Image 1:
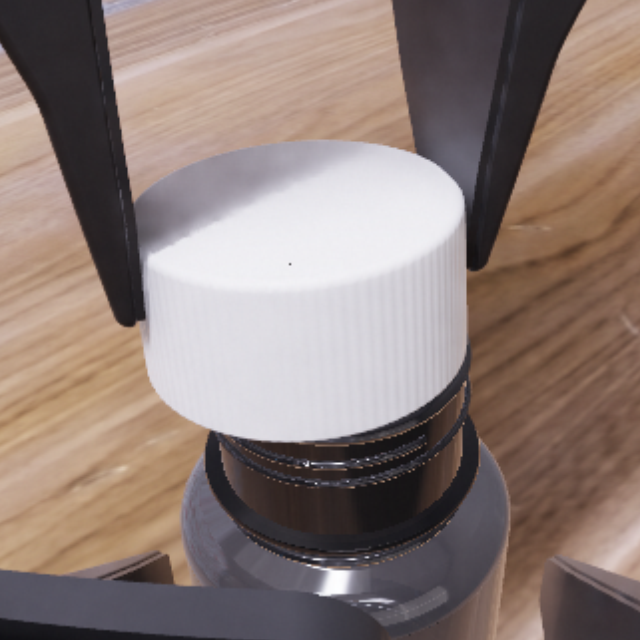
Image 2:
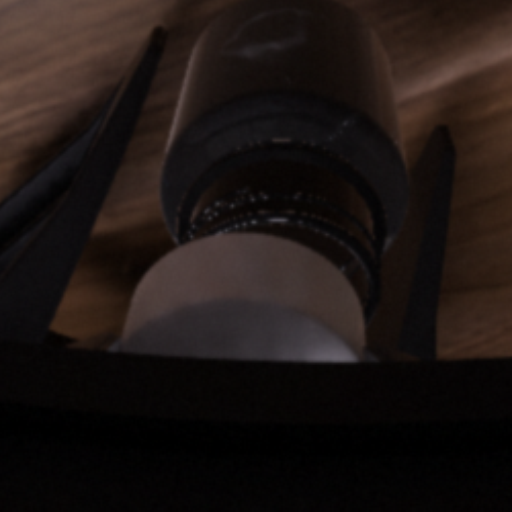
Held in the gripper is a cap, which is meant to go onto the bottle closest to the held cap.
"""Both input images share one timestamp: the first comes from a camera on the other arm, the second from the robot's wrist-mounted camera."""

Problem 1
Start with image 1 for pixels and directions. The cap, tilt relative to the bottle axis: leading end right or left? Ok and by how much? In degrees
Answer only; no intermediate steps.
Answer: 1 deg right
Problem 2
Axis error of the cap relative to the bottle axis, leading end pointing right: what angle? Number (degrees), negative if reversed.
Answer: 1
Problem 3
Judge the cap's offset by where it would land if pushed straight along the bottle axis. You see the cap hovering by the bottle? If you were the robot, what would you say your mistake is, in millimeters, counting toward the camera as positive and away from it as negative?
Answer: +4.9 mm
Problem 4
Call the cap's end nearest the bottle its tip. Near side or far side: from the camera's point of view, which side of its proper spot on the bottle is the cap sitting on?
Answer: Near side
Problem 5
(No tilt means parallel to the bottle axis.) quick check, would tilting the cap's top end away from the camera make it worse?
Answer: yes
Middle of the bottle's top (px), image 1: (336, 343)
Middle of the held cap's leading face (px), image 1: (306, 344)
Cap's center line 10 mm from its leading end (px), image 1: (299, 269)
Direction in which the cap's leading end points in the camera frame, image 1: [0.06, 0.93, 0.36]
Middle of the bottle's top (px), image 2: (278, 296)
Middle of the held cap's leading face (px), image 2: (245, 327)
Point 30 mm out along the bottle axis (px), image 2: (269, 427)
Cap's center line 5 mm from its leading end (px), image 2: (244, 345)
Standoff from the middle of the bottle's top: 4.0 mm
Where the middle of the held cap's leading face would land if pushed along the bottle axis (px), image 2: (247, 311)
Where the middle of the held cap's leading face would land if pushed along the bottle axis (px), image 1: (308, 370)
